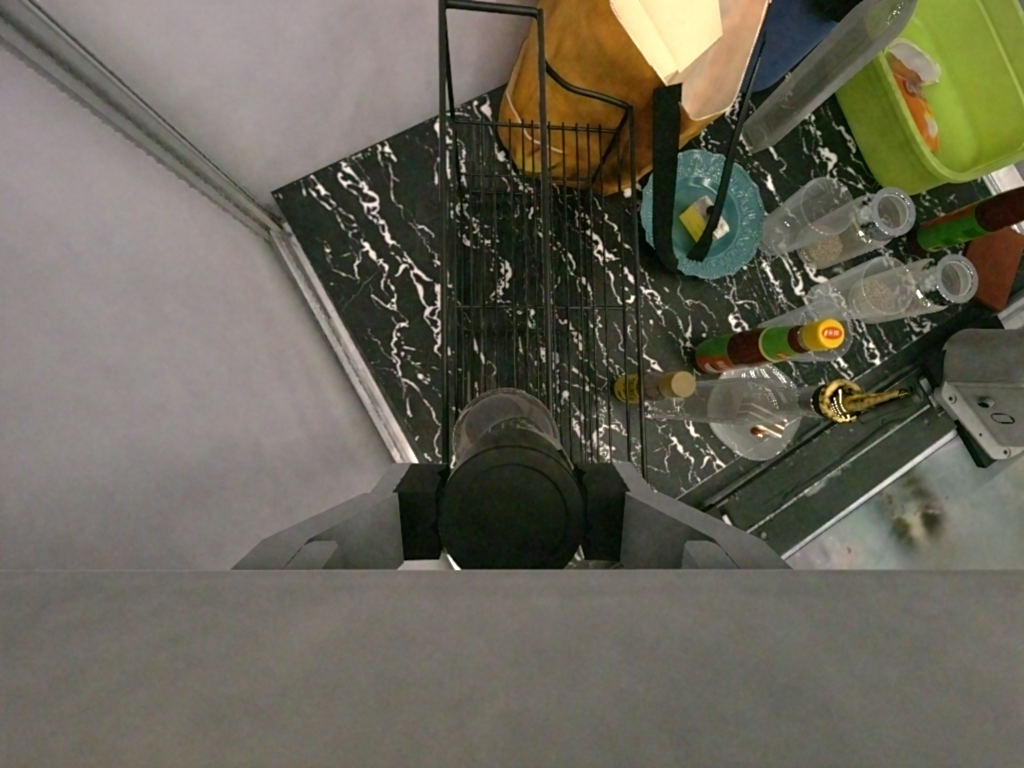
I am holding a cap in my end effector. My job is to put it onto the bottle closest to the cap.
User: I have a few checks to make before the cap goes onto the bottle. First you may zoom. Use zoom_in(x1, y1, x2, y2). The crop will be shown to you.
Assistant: zoom_in(420, 400, 620, 600)
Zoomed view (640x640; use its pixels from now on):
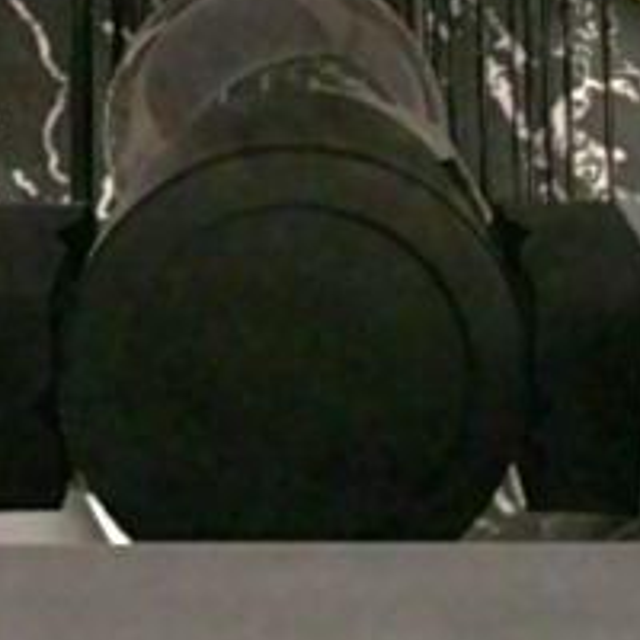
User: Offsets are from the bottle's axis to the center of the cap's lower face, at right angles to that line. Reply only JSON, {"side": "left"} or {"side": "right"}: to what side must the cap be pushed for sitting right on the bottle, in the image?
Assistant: {"side": "right"}
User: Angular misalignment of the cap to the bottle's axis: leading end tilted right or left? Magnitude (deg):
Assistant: Right, 5.8 deg
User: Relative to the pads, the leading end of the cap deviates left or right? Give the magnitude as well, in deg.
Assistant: Right, 0.1 deg
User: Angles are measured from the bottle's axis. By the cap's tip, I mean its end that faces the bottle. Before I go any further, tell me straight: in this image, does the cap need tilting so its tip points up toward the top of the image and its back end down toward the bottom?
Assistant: No
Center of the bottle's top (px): (352, 248)
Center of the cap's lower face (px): (295, 265)
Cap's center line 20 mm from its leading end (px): (293, 362)
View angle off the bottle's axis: 15.4 deg
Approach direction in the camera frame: [-0.10, 0.05, 0.99]
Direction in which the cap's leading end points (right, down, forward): [0.01, -0.05, 1.00]
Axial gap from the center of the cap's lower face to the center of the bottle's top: 6 mm
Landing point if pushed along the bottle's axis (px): (289, 249)
